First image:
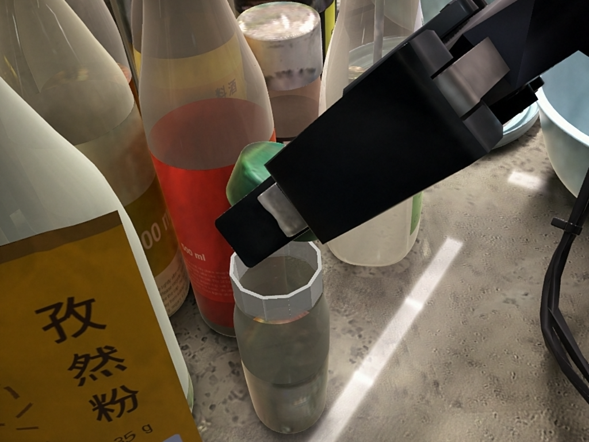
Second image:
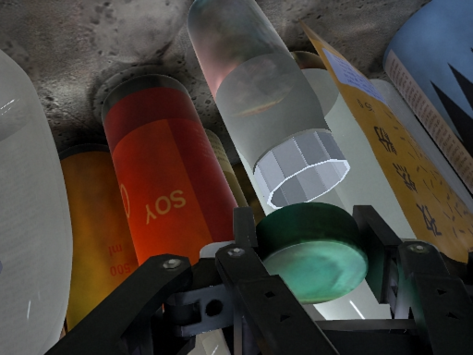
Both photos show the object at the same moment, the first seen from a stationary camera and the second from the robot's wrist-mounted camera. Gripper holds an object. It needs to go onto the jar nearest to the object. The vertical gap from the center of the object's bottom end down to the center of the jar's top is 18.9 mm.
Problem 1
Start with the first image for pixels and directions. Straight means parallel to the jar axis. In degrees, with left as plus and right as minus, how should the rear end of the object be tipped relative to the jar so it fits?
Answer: +27°

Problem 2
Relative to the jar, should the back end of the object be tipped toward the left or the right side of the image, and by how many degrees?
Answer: Toward the left side, 27 degrees

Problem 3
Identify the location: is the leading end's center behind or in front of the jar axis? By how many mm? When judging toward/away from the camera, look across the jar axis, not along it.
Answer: Behind, 10.6 mm

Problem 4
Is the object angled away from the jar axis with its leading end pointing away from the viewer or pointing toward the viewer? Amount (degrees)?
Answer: Toward, 6°

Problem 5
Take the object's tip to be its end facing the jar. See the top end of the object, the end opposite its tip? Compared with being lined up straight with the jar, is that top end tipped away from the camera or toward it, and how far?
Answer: Away from the camera, 6 degrees.

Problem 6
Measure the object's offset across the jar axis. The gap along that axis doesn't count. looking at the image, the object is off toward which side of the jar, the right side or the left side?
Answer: the right side

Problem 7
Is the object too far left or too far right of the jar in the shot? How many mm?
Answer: Right, 3.5 mm
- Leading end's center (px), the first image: (277, 207)
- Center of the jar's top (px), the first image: (275, 262)
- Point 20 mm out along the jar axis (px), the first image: (270, 225)
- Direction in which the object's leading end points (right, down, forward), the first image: [-0.38, 0.77, 0.52]
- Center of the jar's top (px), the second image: (308, 185)
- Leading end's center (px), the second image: (303, 238)
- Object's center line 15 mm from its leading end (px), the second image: (309, 270)
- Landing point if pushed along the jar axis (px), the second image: (283, 196)
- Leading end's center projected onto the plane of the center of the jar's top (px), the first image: (281, 242)

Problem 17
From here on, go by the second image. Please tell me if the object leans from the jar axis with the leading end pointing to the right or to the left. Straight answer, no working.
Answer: Right

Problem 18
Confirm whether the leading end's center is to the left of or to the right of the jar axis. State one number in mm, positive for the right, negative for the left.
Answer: -11.1

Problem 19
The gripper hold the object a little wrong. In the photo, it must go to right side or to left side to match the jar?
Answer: Right side
